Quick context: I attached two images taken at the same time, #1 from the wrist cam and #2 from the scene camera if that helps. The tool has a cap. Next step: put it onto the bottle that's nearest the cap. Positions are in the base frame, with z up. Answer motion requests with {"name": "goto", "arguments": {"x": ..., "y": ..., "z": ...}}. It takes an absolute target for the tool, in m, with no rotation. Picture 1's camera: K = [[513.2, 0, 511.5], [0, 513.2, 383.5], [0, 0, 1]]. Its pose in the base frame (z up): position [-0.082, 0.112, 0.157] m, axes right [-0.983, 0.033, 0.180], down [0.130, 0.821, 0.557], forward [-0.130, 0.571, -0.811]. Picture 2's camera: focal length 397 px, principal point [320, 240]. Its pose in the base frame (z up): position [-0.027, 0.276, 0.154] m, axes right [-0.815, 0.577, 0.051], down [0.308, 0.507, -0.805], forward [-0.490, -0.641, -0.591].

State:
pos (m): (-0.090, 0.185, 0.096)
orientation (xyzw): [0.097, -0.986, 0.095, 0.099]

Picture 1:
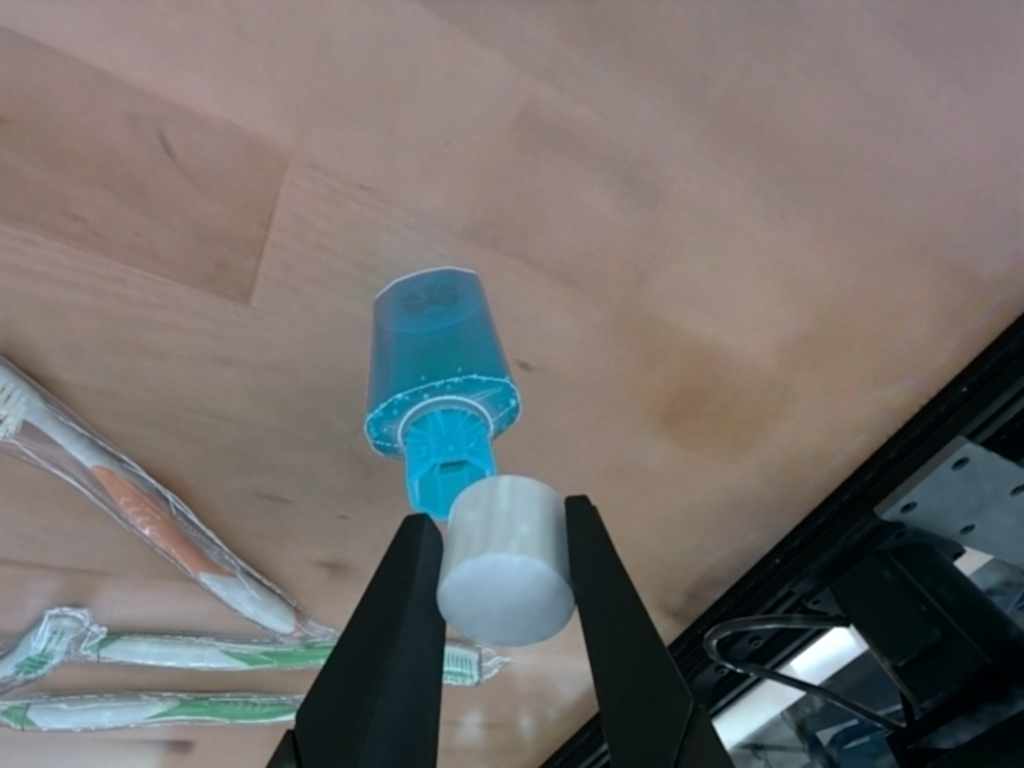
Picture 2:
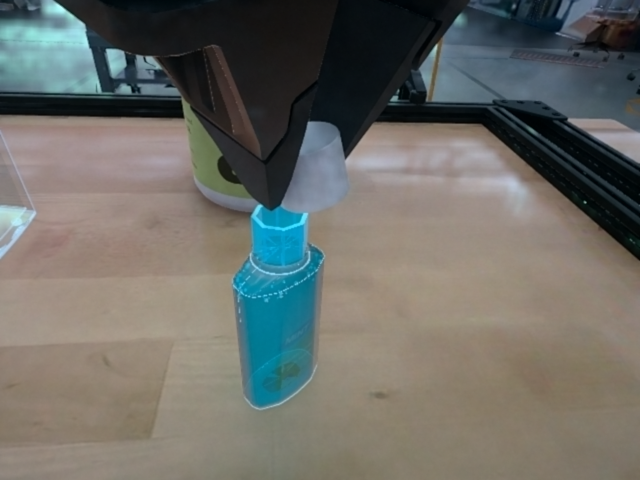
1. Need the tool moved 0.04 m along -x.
{"name": "goto", "arguments": {"x": -0.130, "y": 0.185, "z": 0.096}}
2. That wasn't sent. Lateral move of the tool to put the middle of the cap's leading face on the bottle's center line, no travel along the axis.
{"name": "goto", "arguments": {"x": -0.080, "y": 0.181, "z": 0.096}}
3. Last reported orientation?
[0.097, -0.986, 0.095, 0.099]
